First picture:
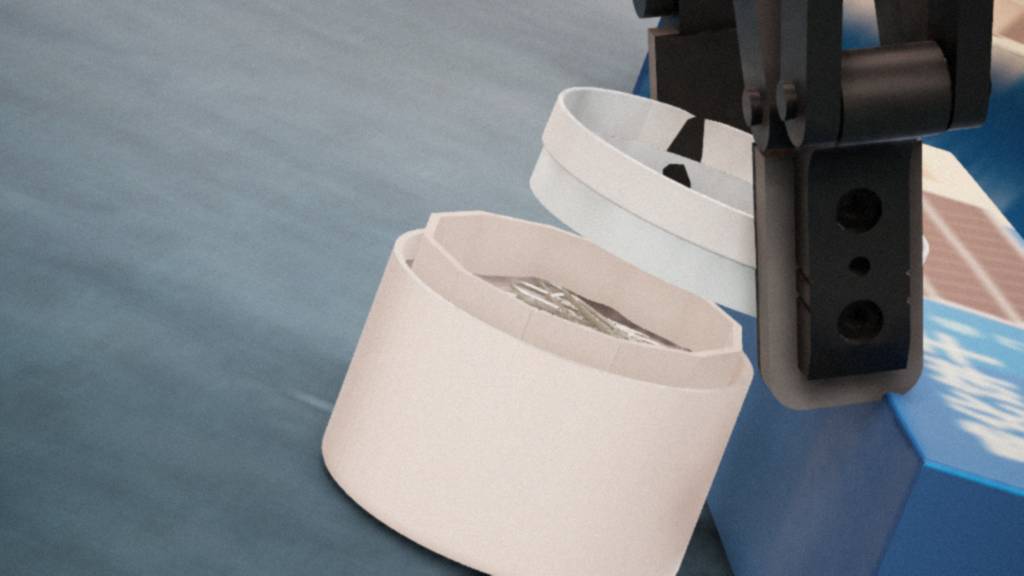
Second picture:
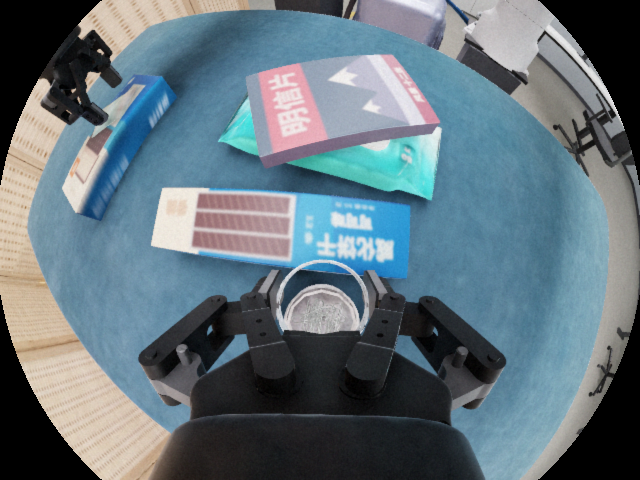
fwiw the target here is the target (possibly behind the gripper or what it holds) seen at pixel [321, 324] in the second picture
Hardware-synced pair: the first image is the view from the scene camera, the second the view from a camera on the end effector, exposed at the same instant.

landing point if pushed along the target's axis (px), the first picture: [686, 311]
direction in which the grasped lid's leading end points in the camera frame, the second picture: [0.01, 0.19, 0.98]
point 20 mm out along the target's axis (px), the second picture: [321, 331]
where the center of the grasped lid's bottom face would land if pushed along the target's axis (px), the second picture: [322, 303]
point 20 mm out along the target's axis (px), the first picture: [632, 156]
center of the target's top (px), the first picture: [585, 280]
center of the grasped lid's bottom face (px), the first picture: [709, 252]
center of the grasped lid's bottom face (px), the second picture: [322, 304]
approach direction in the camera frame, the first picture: [-0.34, 0.90, 0.26]
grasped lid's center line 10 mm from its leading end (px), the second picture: [322, 306]
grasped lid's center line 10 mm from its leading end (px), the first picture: [735, 191]
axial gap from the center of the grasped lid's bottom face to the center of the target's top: 9.6 mm
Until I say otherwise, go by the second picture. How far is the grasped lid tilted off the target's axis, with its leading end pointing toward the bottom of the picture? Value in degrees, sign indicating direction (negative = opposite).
+2.2
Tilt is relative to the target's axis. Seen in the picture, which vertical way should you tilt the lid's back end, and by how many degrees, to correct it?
Down, 2.2°
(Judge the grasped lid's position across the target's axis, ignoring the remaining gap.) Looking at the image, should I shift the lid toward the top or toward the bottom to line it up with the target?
Shift it toward the bottom of the image.
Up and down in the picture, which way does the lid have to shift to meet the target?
Down
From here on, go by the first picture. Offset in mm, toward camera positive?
-4.6 mm
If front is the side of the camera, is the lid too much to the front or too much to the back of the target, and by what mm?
Too much to the back, 4.6 mm.
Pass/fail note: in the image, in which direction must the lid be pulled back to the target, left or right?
Left
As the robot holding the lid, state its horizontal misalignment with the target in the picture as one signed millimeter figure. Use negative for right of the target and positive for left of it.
-15.5 mm
